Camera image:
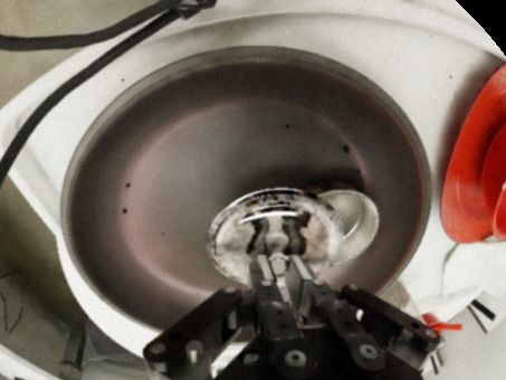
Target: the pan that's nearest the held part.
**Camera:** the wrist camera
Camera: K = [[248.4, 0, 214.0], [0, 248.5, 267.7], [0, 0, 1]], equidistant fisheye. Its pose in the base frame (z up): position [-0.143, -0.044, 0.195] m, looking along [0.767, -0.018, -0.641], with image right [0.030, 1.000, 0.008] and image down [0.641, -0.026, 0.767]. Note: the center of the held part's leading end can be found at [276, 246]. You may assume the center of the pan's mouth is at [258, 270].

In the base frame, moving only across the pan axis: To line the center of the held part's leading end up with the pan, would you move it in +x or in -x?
+x

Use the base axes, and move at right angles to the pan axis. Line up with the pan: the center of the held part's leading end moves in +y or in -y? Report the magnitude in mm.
-y, 8.8 mm

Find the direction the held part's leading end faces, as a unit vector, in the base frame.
[-0.02, 0.07, -1.00]

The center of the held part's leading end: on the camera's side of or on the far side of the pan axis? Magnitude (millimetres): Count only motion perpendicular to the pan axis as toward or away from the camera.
Camera's side, 28.1 mm

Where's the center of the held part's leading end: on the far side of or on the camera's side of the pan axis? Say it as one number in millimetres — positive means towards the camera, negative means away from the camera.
28.1

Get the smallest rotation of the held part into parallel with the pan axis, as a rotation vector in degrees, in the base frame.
[-4, -1, 0]

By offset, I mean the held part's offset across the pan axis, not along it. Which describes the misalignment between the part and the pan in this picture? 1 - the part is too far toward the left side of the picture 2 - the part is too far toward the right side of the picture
2

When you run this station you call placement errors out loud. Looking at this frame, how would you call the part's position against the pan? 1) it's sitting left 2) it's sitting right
2

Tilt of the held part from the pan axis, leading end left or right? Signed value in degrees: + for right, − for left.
4

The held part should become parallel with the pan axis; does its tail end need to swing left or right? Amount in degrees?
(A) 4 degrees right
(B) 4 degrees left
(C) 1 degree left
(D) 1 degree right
A

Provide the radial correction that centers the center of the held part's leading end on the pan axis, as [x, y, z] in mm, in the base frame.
[31.4, -8.8, 0.0]

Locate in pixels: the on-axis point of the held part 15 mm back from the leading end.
[278, 262]

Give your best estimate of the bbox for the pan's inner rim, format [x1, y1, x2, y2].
[66, 58, 427, 343]

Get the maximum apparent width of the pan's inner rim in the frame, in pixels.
361 px

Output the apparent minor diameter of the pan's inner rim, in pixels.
281 px

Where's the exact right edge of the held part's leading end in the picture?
[343, 237]

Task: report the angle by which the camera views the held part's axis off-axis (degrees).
47 degrees

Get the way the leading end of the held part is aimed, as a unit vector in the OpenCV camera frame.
[0.07, -0.78, 0.63]

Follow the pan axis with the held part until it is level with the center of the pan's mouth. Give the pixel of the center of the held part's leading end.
[274, 241]

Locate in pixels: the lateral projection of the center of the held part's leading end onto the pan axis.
[258, 274]

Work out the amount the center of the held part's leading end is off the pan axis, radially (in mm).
32.6 mm
